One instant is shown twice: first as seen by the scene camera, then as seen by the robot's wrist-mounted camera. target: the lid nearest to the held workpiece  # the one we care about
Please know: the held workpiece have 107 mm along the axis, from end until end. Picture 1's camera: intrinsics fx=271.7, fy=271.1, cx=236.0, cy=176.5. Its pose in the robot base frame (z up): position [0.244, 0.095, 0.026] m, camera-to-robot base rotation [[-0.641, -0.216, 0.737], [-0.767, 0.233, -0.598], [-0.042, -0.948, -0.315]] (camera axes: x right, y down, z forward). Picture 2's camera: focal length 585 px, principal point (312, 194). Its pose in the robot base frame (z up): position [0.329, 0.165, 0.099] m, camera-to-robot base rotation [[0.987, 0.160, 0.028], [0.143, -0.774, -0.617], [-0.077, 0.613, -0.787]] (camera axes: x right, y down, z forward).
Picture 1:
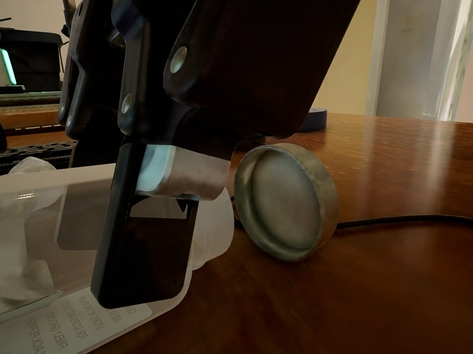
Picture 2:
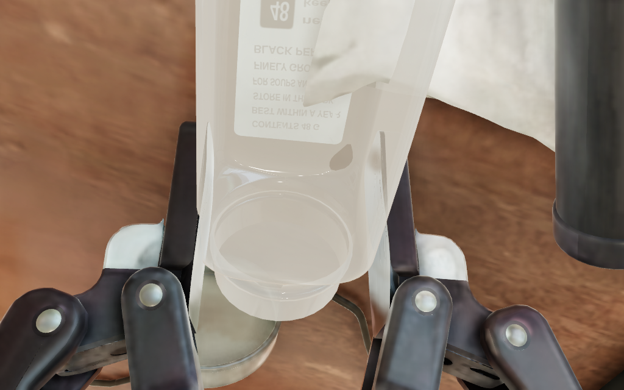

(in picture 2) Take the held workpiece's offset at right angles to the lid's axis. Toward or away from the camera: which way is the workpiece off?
Away from the camera

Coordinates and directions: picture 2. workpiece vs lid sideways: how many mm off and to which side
19 mm, right

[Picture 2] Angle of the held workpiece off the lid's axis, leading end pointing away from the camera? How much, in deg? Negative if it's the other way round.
4.1

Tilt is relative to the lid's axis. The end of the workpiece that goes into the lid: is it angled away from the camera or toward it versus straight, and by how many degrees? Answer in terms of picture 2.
Away from the camera, 4.1°

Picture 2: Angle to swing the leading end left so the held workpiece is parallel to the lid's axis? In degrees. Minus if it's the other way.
0.8

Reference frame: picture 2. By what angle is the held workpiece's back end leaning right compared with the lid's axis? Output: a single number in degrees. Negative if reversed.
-0.8
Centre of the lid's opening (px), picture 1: (271, 204)
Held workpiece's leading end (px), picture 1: (205, 210)
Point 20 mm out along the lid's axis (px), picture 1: (229, 221)
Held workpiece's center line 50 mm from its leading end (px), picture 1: (54, 252)
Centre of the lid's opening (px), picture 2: (208, 305)
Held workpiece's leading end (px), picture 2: (278, 268)
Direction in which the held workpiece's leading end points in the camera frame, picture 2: [-0.13, 0.72, 0.68]
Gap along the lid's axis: 0.017 m
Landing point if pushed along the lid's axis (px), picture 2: (272, 307)
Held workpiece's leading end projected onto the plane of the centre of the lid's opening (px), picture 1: (239, 198)

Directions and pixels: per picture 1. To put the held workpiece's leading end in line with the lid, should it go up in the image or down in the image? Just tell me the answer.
Down
